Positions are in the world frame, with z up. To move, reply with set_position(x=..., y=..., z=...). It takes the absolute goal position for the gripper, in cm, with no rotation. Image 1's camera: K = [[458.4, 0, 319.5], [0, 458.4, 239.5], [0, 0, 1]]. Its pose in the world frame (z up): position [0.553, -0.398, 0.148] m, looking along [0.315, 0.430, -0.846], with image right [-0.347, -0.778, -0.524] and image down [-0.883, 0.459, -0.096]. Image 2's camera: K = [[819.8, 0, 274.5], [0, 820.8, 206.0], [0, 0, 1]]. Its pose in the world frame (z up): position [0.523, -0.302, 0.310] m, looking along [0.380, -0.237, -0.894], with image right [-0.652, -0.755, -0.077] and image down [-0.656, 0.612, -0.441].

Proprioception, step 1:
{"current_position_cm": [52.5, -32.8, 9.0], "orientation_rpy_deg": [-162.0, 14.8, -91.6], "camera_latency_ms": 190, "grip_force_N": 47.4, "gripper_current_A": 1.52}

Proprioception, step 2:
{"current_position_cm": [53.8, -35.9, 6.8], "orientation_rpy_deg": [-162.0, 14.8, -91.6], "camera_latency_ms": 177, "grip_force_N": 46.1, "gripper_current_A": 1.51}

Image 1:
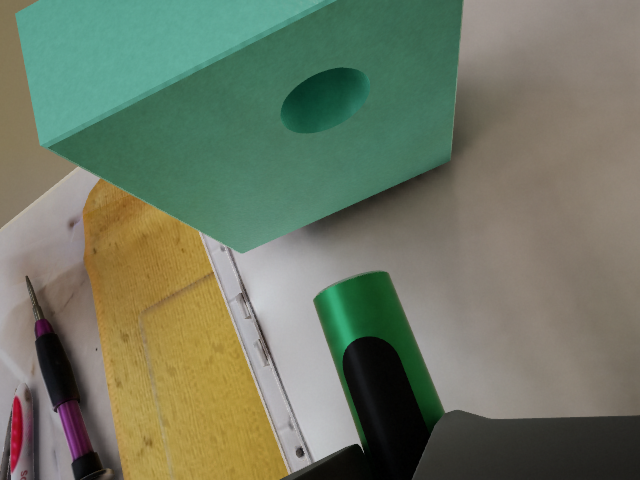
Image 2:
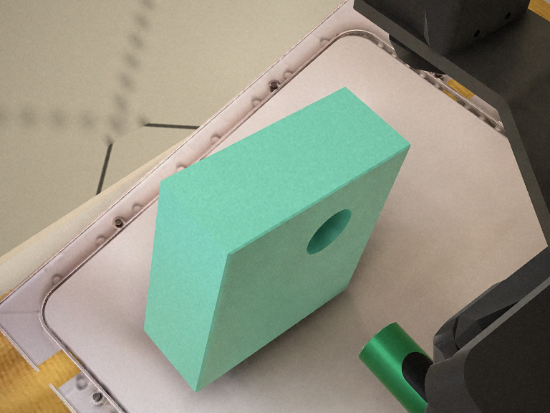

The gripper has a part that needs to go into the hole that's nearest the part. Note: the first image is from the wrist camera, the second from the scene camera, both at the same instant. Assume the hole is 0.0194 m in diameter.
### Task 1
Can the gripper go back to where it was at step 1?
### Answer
set_position(x=52.5, y=-32.8, z=9.0)

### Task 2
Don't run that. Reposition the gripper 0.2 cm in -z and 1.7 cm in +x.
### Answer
set_position(x=55.5, y=-35.9, z=6.6)
